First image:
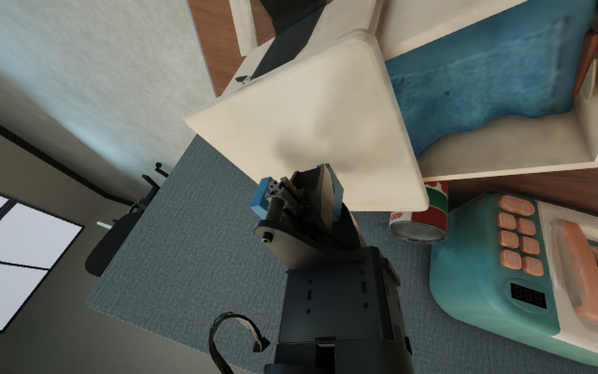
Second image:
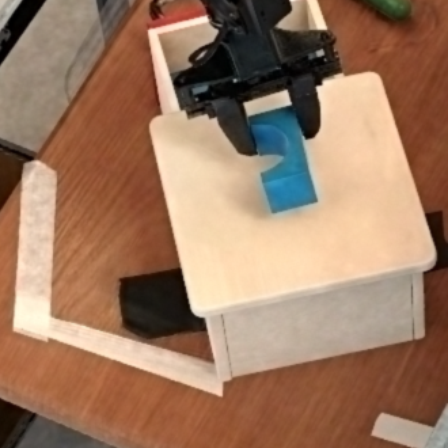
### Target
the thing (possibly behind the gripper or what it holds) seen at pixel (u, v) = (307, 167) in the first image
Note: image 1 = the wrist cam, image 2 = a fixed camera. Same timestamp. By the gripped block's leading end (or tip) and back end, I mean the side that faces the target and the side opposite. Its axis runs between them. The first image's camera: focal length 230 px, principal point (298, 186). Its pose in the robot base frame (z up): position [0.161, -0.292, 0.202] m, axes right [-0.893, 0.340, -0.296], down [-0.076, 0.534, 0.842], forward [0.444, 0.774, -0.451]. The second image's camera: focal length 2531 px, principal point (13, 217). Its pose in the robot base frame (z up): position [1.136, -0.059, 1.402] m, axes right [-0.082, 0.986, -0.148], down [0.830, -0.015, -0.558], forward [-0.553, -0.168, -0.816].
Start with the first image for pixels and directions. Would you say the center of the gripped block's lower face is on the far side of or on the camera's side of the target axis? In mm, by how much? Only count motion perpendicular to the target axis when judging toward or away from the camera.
far side, 0.7 mm
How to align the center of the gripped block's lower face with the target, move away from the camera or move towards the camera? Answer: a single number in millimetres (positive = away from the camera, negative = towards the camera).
-0.7
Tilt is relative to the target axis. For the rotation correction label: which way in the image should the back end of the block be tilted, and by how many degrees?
Left, 2°
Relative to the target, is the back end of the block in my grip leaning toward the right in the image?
Yes
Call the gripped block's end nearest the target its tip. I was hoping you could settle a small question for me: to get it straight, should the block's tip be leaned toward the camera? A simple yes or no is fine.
Yes
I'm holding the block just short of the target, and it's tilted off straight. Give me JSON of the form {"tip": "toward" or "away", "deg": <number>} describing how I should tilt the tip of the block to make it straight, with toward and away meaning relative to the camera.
{"tip": "toward", "deg": 11}
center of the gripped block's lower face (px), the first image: (301, 183)
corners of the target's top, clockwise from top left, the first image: (181, 121), (366, 32), (430, 213), (289, 210)
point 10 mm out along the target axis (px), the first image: (304, 178)
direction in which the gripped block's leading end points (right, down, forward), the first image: [0.22, -0.76, 0.61]
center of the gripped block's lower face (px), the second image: (287, 174)
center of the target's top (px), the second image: (288, 186)
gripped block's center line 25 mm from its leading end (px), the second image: (279, 146)
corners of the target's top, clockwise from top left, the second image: (147, 116), (379, 67), (438, 260), (192, 312)
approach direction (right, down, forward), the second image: [0.15, 0.56, 0.82]
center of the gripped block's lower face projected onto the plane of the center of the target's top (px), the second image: (289, 188)
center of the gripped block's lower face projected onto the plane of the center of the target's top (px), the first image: (306, 167)
